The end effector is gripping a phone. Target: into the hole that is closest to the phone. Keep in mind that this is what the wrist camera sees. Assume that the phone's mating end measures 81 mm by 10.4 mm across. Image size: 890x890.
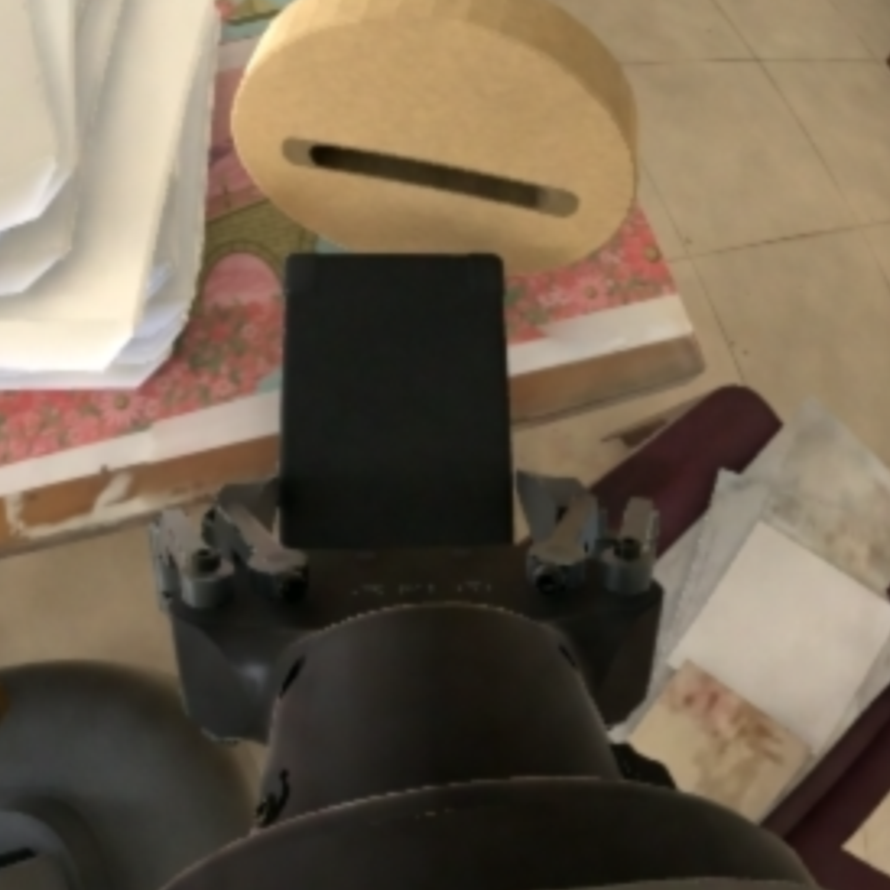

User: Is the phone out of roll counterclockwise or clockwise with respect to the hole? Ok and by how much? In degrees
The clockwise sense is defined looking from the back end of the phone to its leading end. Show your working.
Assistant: Across its leading end, its midline runs from (287, 253) to (498, 254)
Matched to the hole, that would run from (287, 254) to (499, 254)
So it's rolled about 1° clockwise
So: clockwise, 1°

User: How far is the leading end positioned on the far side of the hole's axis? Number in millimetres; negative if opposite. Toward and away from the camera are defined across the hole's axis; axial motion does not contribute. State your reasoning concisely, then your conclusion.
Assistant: Leading end at (393, 253), hole at (428, 174)
Gap along the axis ≈ 15.3 mm
Pushed straight in, it lands at (402, 219)
Its miss has a component of 49.3 px to the far side
Scale that way ≈ 1.56 px/mm
Offset = 49.3 / 1.56 = 31.6 mm
So: 31.6

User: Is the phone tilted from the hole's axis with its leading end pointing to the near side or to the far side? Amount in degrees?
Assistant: near side, 3°

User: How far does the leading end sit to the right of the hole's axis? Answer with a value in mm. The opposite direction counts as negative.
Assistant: -5.5

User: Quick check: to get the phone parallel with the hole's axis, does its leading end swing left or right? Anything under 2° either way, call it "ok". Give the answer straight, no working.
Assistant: right

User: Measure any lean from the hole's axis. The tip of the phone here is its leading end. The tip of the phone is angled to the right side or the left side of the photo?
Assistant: It is angled to the left side.

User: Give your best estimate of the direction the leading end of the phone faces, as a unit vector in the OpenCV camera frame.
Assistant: [-0.01, -0.98, 0.22]

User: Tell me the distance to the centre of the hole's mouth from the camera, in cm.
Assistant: 23.7 cm

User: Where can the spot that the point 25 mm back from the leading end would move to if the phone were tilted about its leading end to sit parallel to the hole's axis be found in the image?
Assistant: (379, 312)
